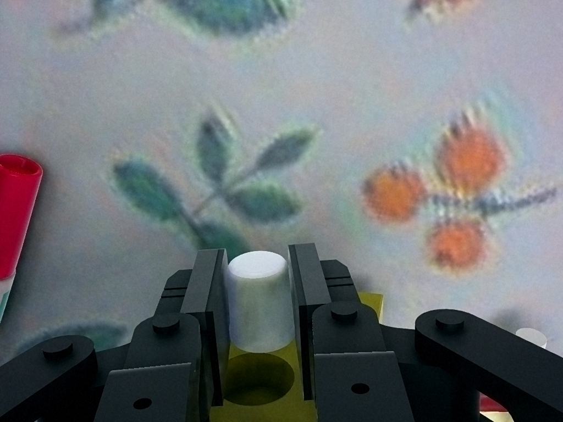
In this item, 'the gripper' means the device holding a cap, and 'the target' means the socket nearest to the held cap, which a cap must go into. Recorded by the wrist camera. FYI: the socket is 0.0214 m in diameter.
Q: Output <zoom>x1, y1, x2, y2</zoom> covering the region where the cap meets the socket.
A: <zoom>180, 172, 430, 422</zoom>
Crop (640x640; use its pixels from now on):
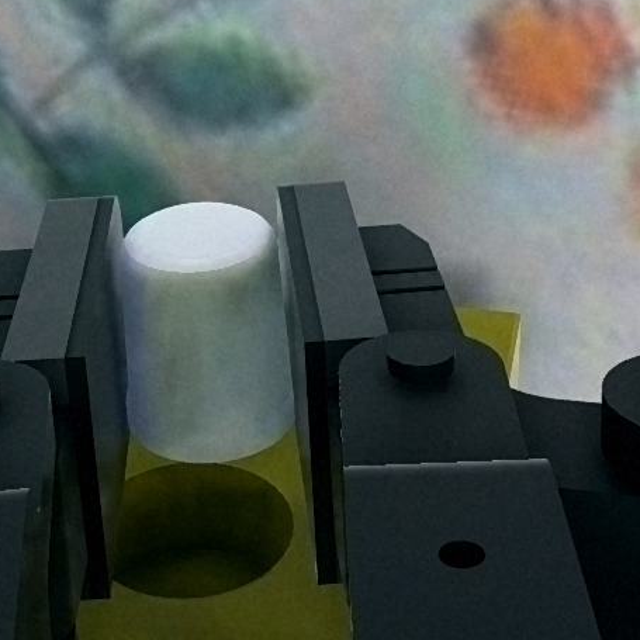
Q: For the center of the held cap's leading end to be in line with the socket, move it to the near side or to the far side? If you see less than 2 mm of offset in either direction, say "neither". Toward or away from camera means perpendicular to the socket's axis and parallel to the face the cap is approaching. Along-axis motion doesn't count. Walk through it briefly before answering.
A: Leading end at (212, 412), socket at (190, 526)
Gap along the axis ≈ 16.1 mm
Pushed straight in, it lands at (219, 544)
Its miss has a component of 20.4 px to the near side
Scale that way ≈ 6.44 px/mm
Offset = 20.4 / 6.44 = 3.2 mm
=> far side
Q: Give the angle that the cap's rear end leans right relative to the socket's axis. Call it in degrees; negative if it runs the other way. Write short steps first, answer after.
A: Leading end at (212, 412)
20 mm back along its center line: (197, 230)
If it were straight, that would be at (204, 232)
The difference has a component of 6.8 px left
At about 10.85 px/mm, that's 6.8 / 10.85 = 0.6 mm
Its rear end leans asin(0.6 / 20) = 2° that way, so its leading end points right
=> -2
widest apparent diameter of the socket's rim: 207 px
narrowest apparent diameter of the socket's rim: 135 px
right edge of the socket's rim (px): (293, 519)
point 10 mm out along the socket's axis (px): (185, 446)
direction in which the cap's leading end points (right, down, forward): [0.06, 0.92, 0.39]
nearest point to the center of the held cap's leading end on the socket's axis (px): (182, 395)
